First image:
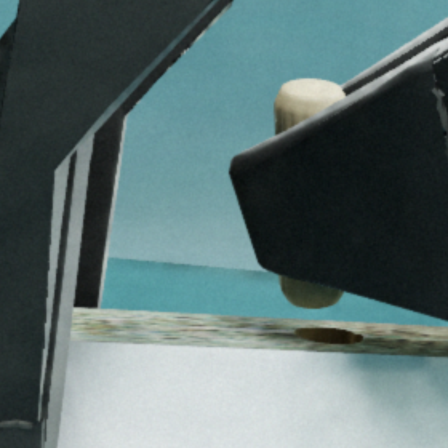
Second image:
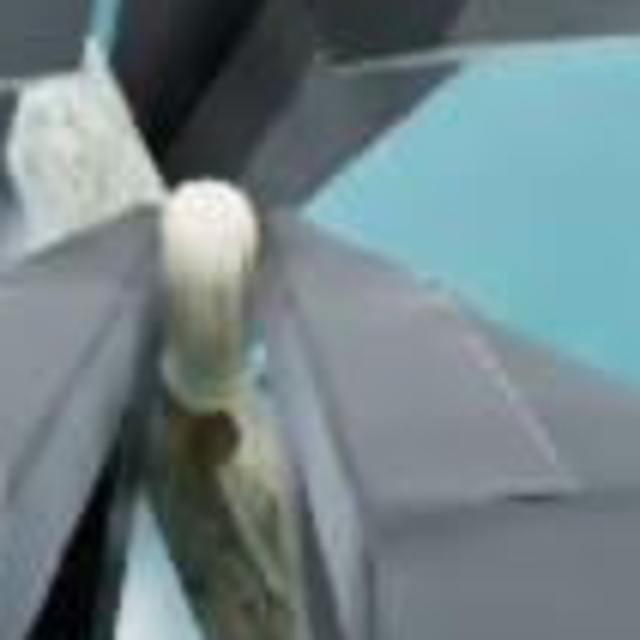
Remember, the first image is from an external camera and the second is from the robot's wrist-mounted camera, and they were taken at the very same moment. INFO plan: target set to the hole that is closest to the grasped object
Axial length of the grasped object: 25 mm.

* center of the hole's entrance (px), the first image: (328, 335)
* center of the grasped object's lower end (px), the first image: (313, 298)
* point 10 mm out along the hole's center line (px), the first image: (333, 251)
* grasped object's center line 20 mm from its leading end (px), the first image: (311, 130)
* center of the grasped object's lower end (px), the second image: (209, 386)
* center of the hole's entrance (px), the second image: (201, 432)
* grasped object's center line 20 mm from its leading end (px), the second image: (208, 242)
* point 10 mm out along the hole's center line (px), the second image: (231, 366)
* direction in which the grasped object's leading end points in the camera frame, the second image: [-0.02, 0.70, 0.71]
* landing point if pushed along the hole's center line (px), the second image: (197, 414)
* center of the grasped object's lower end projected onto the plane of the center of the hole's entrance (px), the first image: (311, 333)

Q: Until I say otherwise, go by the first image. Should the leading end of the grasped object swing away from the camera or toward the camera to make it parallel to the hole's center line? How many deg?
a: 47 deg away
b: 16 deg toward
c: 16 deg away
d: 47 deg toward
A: b

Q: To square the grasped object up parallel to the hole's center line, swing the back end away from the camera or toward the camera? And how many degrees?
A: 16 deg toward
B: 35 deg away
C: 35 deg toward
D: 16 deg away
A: D
